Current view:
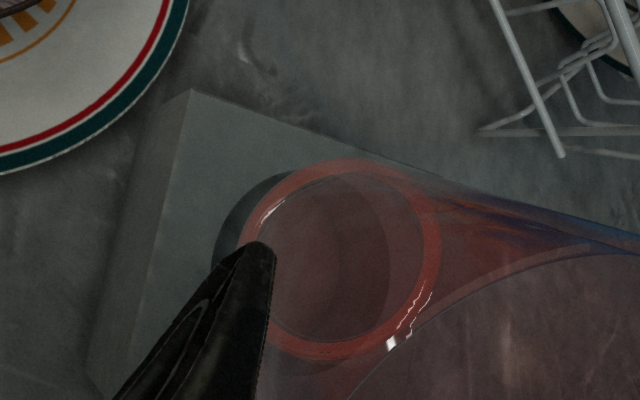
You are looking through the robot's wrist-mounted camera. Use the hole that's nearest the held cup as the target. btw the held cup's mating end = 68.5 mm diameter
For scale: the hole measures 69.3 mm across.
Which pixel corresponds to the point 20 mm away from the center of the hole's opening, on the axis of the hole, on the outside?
x=340, y=276
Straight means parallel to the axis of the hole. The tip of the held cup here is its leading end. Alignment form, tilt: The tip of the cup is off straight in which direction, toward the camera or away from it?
The tip is off straight by 11° away from the camera.
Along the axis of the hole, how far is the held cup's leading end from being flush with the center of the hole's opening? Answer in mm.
33.6 mm
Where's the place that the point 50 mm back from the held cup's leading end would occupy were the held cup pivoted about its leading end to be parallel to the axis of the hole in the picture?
x=470, y=275
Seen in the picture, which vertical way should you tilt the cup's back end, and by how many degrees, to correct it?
Up, 20°
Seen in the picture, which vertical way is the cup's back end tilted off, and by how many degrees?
Down, 20°
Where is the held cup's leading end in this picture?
x=340, y=261
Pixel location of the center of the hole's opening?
x=308, y=272
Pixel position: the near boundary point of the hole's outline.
x=211, y=259
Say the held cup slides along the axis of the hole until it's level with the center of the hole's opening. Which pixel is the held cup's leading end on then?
x=286, y=255
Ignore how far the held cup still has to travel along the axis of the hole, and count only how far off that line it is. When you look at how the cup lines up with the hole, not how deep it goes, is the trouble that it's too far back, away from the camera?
No
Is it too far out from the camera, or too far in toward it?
Too far in toward the camera, 9.2 mm.
